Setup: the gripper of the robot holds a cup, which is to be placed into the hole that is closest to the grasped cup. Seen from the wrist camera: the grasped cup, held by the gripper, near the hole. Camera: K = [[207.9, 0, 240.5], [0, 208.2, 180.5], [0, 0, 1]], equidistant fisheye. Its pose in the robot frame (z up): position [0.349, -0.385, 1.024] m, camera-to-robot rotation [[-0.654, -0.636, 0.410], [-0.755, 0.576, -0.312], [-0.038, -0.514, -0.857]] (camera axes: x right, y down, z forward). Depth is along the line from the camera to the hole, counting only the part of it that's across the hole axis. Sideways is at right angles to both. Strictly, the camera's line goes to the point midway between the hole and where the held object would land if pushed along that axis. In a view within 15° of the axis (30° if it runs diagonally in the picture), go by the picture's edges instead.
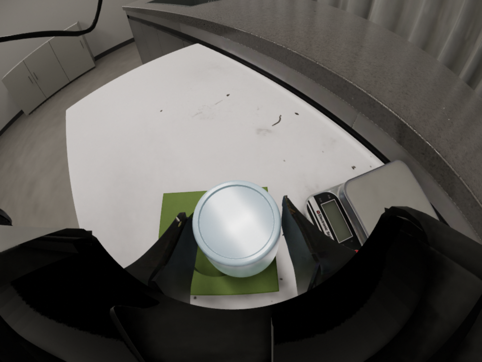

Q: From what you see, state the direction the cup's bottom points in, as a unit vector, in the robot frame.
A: [0.09, -0.08, -0.99]

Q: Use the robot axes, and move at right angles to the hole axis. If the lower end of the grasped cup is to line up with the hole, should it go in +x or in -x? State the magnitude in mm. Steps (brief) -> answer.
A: Move right ≈ -23.8 mm, along [-0.34, -0.94, 0.00]
Move away from the camera ≈ 13.2 mm, along [0.94, -0.34, 0.00]
x: -23.8 × -0.34 + 13.2 × 0.94 = 20.5 mm
So: +x, 20.5 mm

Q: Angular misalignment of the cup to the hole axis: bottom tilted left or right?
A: right

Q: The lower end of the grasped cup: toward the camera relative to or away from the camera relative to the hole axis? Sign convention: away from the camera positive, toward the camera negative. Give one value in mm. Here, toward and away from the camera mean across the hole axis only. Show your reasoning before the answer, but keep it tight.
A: Bottom at (240, 239), hole at (215, 238)
Gap along the axis ≈ 12.7 mm
Pushed straight in, it lands at (241, 242)
Its miss has a component of 12.1 px toward the camera
Scale that way ≈ 0.91 px/mm
Offset = 12.1 / 0.91 = 13.3 mm
So: -13.3

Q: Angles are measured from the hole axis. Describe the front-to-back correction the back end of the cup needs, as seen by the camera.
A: Leaning away from the camera

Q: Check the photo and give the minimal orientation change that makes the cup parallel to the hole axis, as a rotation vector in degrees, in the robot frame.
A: [5, 5, 0]

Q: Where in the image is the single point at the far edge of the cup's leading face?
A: (227, 204)

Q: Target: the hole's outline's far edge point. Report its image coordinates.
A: (204, 205)

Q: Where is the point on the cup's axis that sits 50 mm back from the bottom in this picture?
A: (238, 229)

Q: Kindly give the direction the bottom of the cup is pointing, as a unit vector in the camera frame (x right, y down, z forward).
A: [0.04, 0.41, 0.91]

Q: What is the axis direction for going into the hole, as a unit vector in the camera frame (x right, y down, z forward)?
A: [0.04, 0.51, 0.86]

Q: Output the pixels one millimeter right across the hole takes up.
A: 0.9

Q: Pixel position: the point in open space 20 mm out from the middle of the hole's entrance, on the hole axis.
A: (212, 233)
